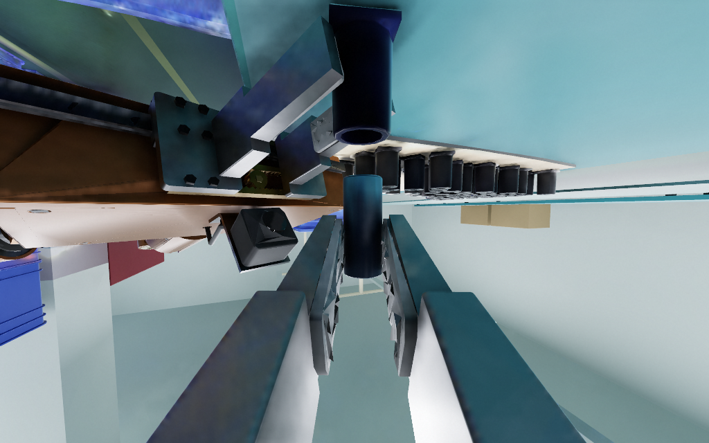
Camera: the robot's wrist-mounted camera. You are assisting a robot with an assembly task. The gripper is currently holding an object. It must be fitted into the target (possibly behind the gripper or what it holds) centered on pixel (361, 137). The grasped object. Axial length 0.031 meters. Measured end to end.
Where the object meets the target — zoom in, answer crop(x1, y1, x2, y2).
crop(220, 70, 460, 310)
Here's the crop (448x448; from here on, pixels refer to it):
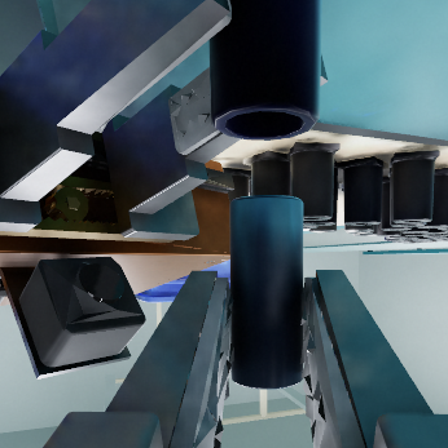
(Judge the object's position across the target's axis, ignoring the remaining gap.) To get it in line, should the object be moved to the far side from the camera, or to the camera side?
To the far side from the camera, 3.5 mm.
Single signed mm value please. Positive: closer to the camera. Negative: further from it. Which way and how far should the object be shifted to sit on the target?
-3.5
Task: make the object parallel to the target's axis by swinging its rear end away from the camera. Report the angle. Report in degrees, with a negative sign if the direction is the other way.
1
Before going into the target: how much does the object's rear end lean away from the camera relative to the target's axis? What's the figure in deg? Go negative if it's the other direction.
-1
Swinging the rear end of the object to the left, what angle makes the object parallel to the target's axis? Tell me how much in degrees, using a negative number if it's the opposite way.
0
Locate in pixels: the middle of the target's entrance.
(264, 125)
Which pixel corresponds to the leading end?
(266, 200)
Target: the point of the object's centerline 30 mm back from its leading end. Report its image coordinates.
(266, 373)
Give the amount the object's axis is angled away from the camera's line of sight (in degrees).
81°
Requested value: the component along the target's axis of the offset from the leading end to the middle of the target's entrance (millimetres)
13.7 mm
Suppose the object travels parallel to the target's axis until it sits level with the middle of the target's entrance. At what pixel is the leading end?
(266, 119)
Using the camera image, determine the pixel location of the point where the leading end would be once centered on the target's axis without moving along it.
(264, 203)
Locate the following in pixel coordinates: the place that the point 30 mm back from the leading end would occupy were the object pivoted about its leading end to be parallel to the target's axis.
(266, 373)
